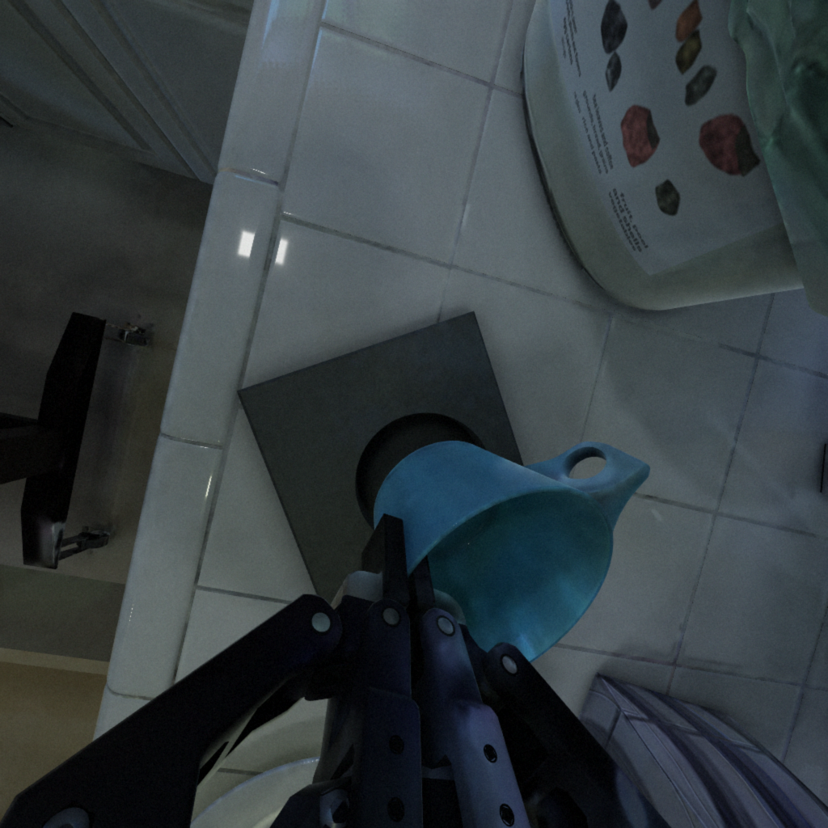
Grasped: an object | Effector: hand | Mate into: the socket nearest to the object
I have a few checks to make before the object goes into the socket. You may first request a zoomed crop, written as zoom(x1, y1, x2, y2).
zoom(260, 360, 570, 670)
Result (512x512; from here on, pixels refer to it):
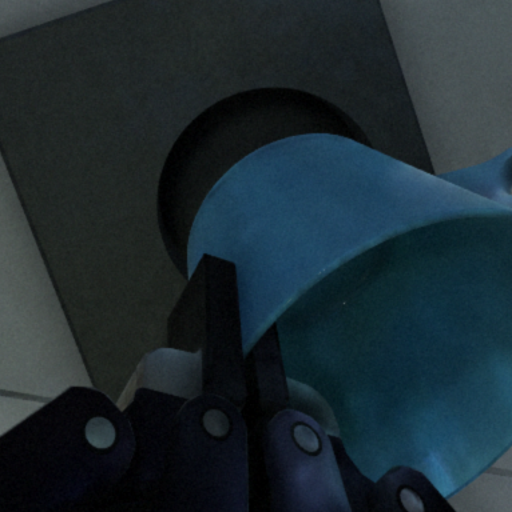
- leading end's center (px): (290, 227)
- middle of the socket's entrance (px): (273, 202)
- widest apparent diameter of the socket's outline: 231 px
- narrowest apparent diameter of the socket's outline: 222 px
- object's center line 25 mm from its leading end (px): (328, 280)
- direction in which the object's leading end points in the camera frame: [-0.36, -0.40, 0.84]
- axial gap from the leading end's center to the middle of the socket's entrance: 19.5 mm
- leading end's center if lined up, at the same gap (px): (283, 217)
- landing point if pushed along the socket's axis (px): (280, 212)

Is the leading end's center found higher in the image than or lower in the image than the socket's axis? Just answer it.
lower

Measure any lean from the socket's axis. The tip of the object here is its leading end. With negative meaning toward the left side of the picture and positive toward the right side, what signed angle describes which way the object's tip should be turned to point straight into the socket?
+15°

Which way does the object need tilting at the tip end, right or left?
Right

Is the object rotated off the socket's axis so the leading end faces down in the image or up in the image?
up

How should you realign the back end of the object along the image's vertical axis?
Tilt it up
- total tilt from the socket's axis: 25 deg
